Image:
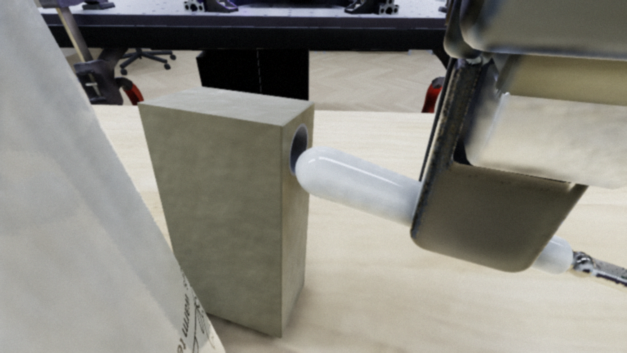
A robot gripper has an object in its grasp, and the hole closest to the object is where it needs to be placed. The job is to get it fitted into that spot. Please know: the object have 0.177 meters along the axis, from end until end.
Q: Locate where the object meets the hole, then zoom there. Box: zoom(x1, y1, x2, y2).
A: zoom(170, 63, 460, 353)
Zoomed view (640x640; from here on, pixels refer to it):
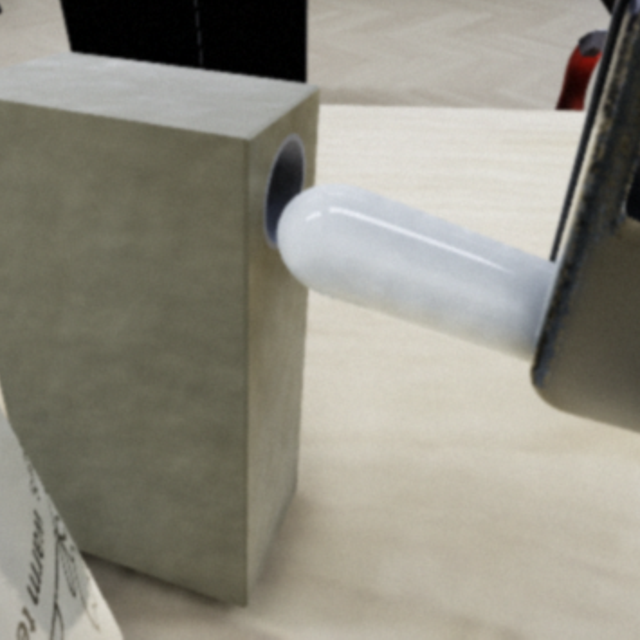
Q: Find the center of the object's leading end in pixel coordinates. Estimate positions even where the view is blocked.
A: (282, 219)
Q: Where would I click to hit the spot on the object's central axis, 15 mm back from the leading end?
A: (404, 262)
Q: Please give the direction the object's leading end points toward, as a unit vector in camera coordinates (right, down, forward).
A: [-0.92, -0.33, 0.22]
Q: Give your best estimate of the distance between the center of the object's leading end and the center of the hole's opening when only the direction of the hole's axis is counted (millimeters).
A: 2.8 mm
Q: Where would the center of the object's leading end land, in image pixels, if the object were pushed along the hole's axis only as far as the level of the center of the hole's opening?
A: (259, 214)
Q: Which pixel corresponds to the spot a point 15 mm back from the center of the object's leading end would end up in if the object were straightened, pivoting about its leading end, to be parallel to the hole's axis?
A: (409, 243)
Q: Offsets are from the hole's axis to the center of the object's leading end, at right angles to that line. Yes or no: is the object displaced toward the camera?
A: Yes
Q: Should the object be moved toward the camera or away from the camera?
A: away from the camera
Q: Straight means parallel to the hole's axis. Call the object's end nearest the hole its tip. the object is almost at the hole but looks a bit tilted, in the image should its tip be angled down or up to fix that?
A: its tip should be angled down.
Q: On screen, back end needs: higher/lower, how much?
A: Higher, 9°
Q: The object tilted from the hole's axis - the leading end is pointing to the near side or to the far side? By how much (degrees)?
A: 0°
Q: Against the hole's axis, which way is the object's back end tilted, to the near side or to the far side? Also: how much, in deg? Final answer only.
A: 0°
